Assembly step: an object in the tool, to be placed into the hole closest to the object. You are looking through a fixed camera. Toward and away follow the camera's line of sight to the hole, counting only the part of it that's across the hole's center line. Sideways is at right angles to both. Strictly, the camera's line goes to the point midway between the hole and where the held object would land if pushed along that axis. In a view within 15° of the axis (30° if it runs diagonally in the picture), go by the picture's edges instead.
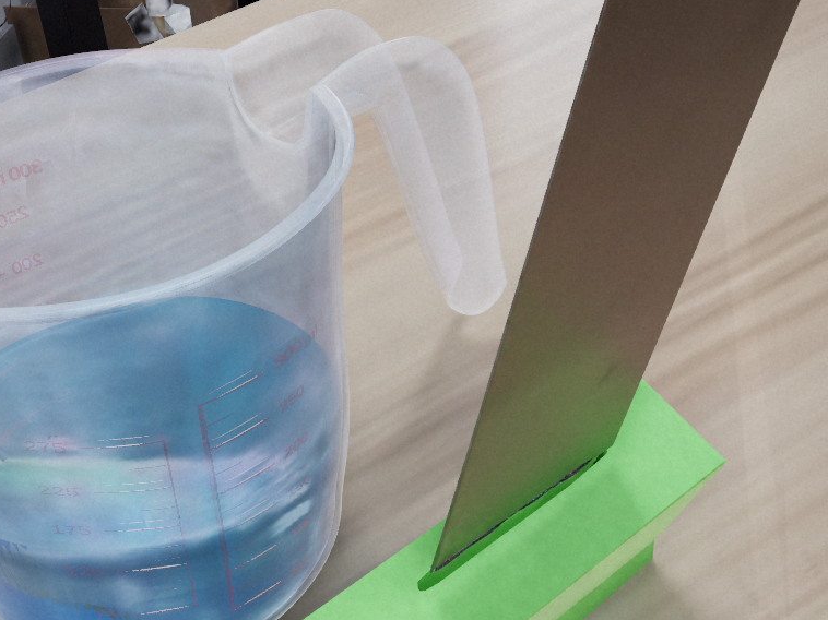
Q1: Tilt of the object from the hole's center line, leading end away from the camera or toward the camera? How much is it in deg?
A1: Toward, 6°
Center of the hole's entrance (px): (516, 515)
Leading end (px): (525, 507)
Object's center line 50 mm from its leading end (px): (617, 266)
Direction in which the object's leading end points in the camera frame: [-0.12, 0.71, 0.69]
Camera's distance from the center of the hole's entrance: 22.3 cm
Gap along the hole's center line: 2.9 mm
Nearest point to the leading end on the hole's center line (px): (522, 506)
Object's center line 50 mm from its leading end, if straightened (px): (658, 322)
